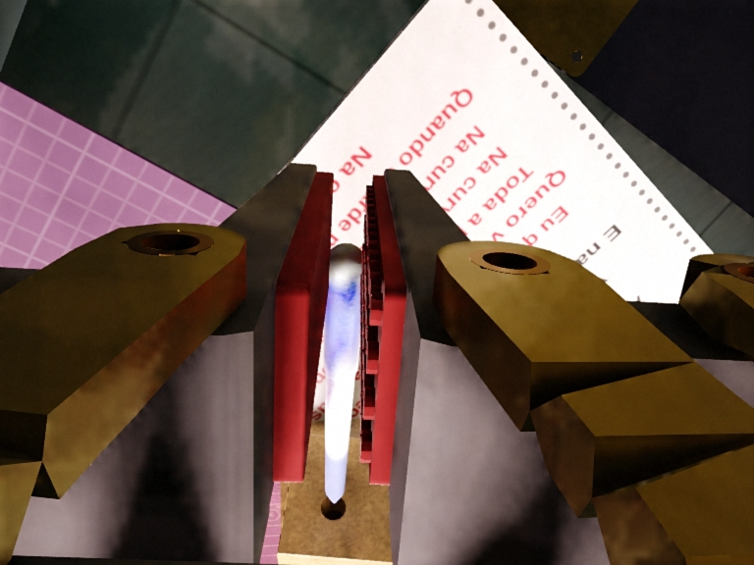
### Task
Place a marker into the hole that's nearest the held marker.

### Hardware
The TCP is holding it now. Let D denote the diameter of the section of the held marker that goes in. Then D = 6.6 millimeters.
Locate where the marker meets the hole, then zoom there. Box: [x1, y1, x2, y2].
[300, 450, 400, 550]
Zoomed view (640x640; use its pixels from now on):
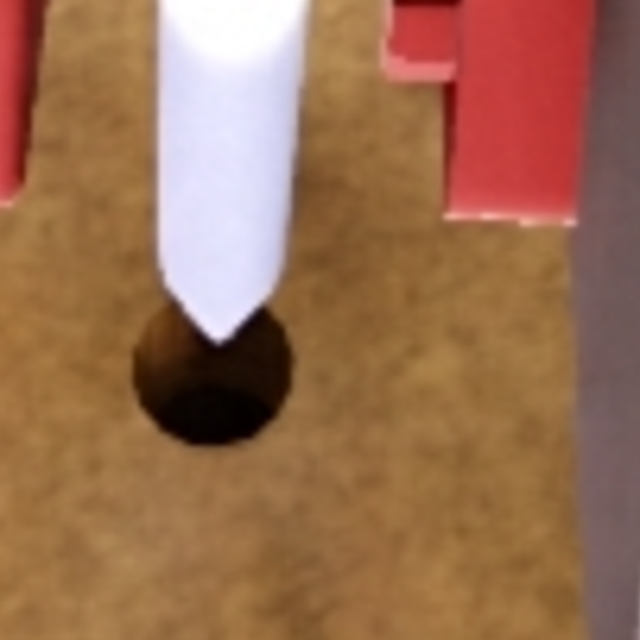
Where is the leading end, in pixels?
(218, 325)
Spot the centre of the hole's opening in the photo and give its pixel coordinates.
(213, 367)
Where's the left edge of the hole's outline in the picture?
(130, 369)
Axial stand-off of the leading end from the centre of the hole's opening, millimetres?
2.7 mm
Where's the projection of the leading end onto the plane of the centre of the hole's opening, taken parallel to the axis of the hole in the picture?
(218, 345)
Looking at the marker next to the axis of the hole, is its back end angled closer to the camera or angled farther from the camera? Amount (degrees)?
closer, 7.7°
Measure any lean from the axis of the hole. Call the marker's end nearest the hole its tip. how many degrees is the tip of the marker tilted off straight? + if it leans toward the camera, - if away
-7.7°
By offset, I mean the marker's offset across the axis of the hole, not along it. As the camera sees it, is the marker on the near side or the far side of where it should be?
the far side
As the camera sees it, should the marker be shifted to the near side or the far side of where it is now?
the near side
